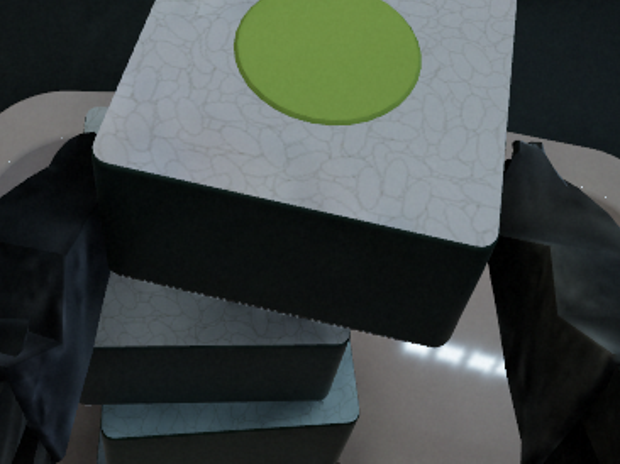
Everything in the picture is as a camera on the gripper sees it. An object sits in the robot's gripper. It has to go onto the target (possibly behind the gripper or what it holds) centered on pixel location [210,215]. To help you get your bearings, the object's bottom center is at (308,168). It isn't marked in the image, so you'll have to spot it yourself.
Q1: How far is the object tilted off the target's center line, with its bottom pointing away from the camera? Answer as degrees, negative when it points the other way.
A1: -1.2
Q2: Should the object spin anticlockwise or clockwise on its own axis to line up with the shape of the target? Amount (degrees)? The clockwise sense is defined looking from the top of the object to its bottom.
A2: Anticlockwise, 15.0°
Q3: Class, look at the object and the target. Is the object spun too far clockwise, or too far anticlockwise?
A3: clockwise
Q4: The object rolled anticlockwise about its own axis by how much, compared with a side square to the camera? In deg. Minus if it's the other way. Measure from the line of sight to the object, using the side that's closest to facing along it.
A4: -3.4
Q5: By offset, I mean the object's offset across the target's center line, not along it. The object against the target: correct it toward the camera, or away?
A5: away
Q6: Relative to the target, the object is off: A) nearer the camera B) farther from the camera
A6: A
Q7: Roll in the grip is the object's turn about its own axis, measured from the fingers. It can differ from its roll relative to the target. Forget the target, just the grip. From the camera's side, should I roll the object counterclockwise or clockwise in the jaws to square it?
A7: counterclockwise
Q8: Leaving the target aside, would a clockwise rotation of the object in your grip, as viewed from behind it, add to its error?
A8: Yes
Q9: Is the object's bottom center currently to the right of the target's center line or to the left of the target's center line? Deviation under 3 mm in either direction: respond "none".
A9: Right
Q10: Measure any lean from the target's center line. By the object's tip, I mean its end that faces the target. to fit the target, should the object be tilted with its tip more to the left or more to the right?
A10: left
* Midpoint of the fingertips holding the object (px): (301,154)
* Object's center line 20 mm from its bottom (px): (326,56)
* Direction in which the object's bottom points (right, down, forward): [-0.09, 0.65, 0.76]
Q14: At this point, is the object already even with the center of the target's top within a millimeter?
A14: No
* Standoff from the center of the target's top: 23.5 mm
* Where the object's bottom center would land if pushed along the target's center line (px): (287,263)
